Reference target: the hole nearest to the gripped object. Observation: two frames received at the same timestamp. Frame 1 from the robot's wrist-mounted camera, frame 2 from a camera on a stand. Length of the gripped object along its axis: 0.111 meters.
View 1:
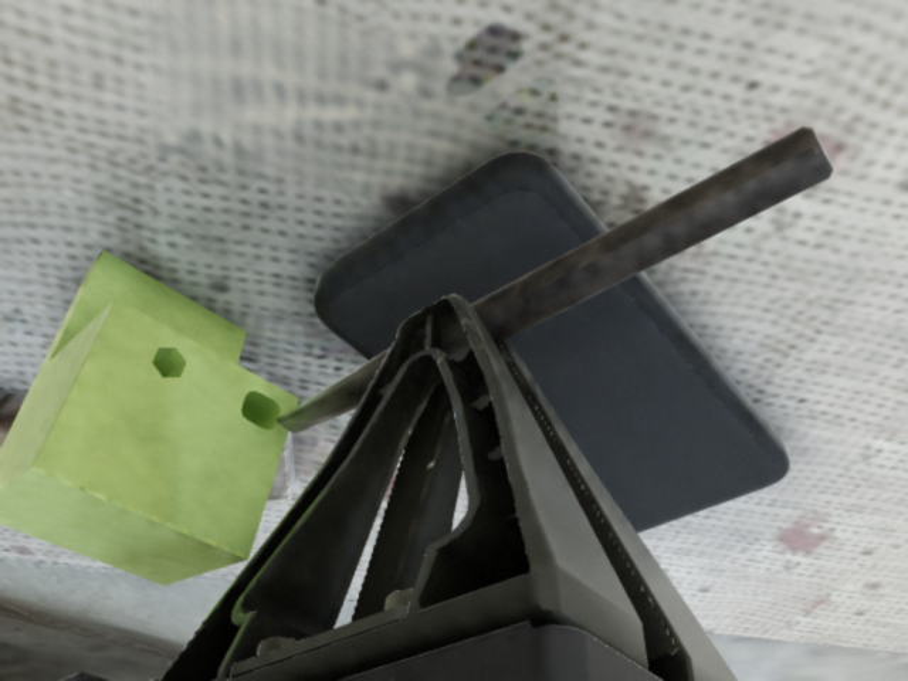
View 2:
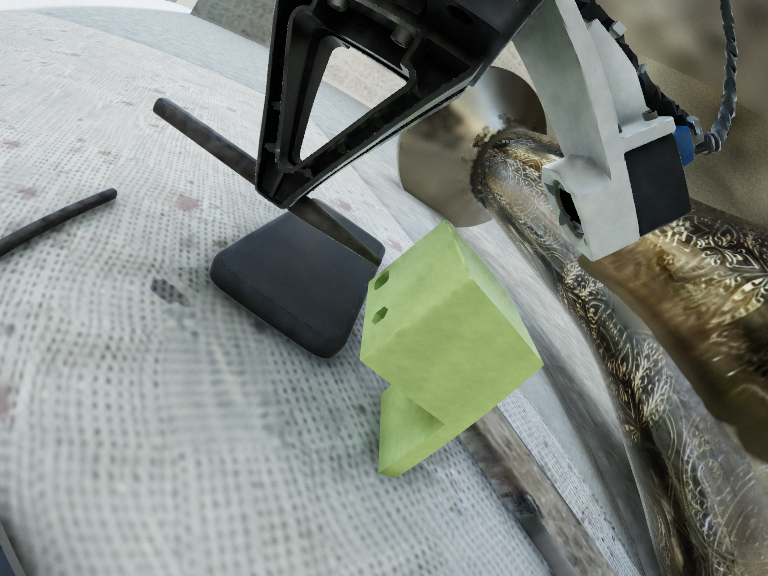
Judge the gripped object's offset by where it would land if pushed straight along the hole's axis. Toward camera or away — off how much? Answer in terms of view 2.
3.9 mm away from the camera.
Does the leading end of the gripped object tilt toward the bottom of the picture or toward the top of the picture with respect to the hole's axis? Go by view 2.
up
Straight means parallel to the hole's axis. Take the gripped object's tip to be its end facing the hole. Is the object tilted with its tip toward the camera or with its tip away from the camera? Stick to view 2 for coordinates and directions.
It's tilted 12° with its tip toward the camera.
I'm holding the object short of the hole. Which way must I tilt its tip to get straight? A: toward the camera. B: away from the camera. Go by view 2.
B
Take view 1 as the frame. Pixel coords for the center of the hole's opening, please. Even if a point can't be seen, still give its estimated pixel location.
(261, 410)
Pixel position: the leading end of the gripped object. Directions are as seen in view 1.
(286, 425)
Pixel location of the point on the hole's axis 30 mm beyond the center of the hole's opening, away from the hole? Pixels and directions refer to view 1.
(344, 365)
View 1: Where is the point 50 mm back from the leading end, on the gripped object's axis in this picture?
(479, 325)
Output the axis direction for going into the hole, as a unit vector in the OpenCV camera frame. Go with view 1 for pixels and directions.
[-0.66, 0.33, 0.67]
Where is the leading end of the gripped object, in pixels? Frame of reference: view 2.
(380, 263)
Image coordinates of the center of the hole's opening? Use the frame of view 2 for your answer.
(381, 280)
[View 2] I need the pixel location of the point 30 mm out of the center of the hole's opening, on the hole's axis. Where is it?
(317, 220)
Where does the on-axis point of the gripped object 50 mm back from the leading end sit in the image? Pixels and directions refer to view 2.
(267, 181)
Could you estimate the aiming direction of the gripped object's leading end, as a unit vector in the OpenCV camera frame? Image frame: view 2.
[0.80, 0.58, 0.14]
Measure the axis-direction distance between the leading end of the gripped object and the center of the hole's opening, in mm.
3.4 mm
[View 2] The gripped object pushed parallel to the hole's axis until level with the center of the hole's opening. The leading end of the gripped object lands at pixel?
(386, 270)
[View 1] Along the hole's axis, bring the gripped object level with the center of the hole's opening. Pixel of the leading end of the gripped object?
(278, 430)
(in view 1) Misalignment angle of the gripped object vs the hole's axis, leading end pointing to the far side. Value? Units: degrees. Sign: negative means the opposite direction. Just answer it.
-14
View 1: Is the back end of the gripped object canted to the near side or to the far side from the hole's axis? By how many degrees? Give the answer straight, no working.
far side, 14°
